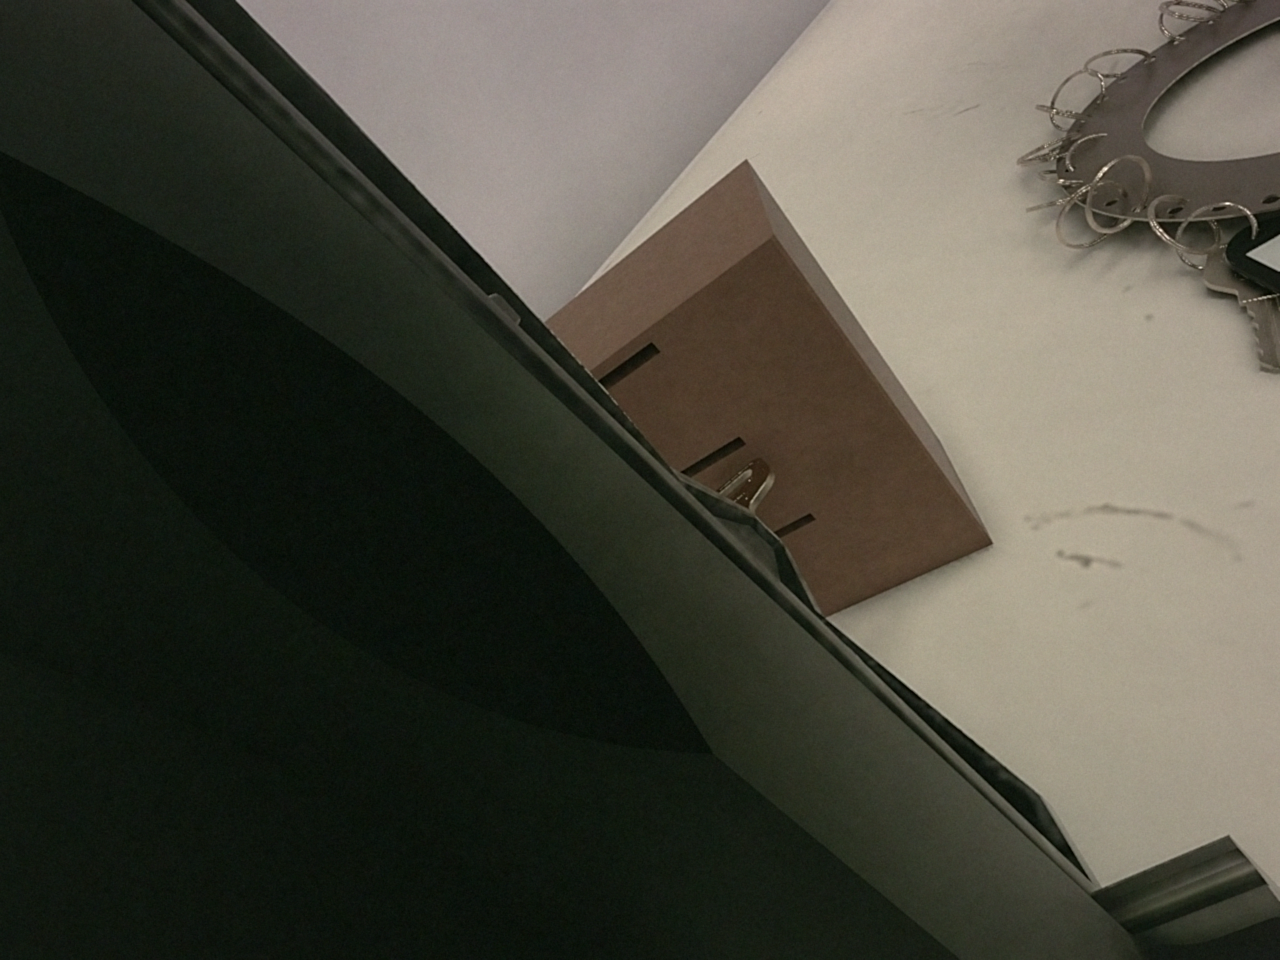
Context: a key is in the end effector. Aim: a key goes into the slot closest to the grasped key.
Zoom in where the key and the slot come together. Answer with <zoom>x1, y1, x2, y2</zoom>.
<zoom>600, 310, 870, 580</zoom>
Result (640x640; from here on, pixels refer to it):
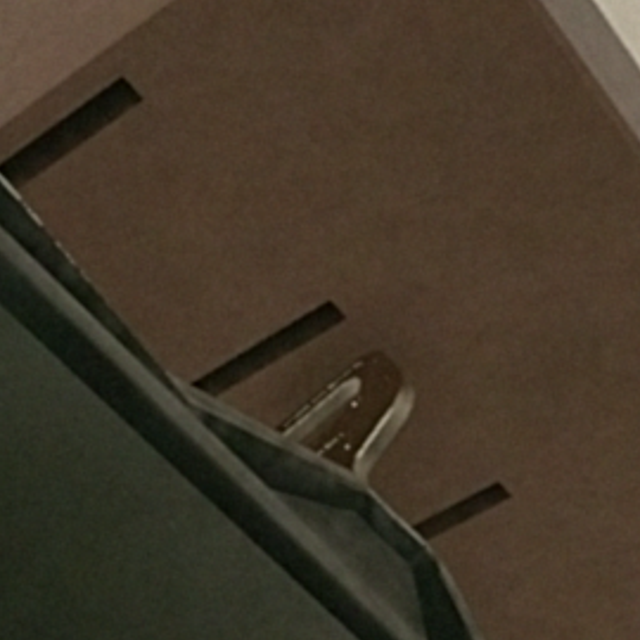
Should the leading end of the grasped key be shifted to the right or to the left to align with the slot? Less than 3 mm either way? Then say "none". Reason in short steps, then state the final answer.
Leading end at (312, 406), slot at (242, 366)
Gap along the axis ≈ 9.2 mm
Pushed straight in, it lands at (304, 350)
Its miss has a component of 63.0 px to the right
Scale that way ≈ 9.24 px/mm
Offset = 63.0 / 9.24 = 6.8 mm
Answer: Left
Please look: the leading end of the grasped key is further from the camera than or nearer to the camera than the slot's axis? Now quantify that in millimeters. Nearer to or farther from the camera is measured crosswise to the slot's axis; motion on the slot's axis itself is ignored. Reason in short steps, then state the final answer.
Leading end at (312, 406), slot at (242, 366)
Gap along the axis ≈ 9.2 mm
Pushed straight in, it lands at (304, 350)
Its miss has a component of 8.7 px nearer to the camera
Scale that way ≈ 6.98 px/mm
Offset = 8.7 / 6.98 = 1.2 mm
Answer: 1.2 mm nearer
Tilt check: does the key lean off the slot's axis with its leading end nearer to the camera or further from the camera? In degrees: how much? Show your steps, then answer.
If it were straight, the key would be seen about 42° from end-on
It's seen about 25° from end-on
Its tail end leans 42 - 25 = 17° nearer to the camera, so its leading end points further from the camera
Answer: 17° further
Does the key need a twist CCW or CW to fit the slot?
It needs an 8° twist CW.
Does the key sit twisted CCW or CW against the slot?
It sits twisted 8° CCW.
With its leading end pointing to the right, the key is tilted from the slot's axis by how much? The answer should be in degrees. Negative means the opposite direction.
3
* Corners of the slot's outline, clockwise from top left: (142, 412), (330, 299), (347, 318), (161, 429)
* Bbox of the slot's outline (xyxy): [142, 299, 347, 429]
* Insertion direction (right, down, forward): [0.00, -0.66, 0.75]
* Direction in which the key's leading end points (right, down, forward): [0.10, -0.43, 0.90]
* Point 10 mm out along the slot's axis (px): (249, 428)
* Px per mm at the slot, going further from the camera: 6.9
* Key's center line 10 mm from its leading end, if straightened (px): (322, 473)
